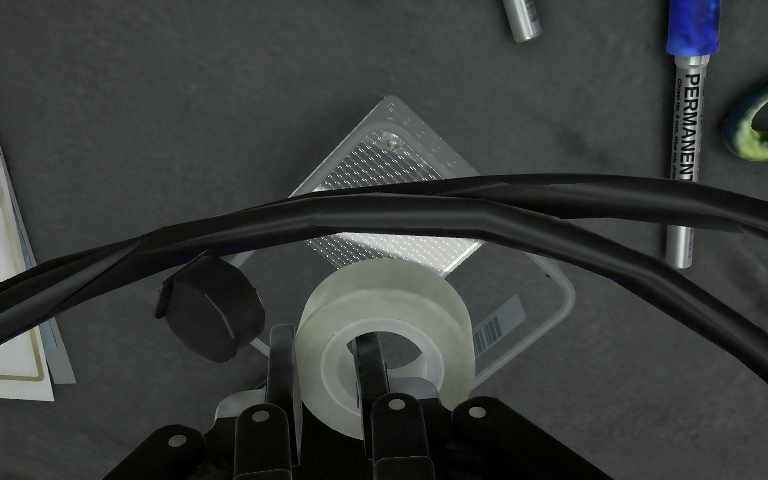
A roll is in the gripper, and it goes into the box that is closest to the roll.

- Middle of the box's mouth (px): (387, 300)
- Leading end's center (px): (381, 334)
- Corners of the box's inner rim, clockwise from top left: (380, 120), (576, 299), (393, 443), (205, 301)
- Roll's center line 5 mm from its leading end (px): (380, 343)
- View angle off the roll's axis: 32°
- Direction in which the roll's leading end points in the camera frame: [0.05, -0.42, 0.91]
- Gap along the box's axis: 36.2 mm
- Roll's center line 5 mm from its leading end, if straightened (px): (380, 344)
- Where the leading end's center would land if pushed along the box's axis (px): (387, 277)
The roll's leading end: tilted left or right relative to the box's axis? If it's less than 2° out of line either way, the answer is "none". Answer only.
none
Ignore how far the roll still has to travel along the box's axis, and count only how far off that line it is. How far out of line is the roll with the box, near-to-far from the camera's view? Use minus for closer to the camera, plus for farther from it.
-9.5 mm
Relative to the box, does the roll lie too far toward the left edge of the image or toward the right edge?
It lies too far toward the left edge.
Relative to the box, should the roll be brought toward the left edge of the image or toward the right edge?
It should be brought toward the right edge.
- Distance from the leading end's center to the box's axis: 9.5 mm
